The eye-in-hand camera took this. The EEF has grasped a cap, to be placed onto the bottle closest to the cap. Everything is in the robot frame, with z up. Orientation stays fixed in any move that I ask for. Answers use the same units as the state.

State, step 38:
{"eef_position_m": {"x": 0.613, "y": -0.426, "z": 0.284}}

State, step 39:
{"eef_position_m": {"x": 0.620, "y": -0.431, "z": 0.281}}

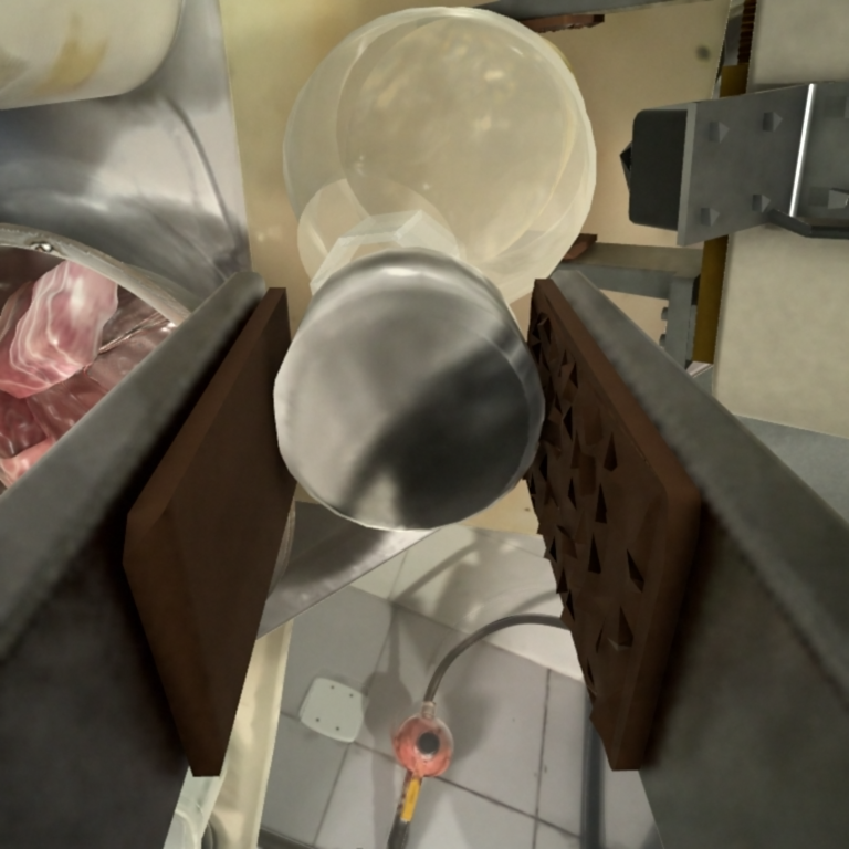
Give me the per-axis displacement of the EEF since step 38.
{"x": 0.007, "y": -0.005, "z": -0.003}

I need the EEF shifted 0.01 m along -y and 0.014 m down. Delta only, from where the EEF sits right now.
{"x": 0.000, "y": -0.010, "z": -0.014}
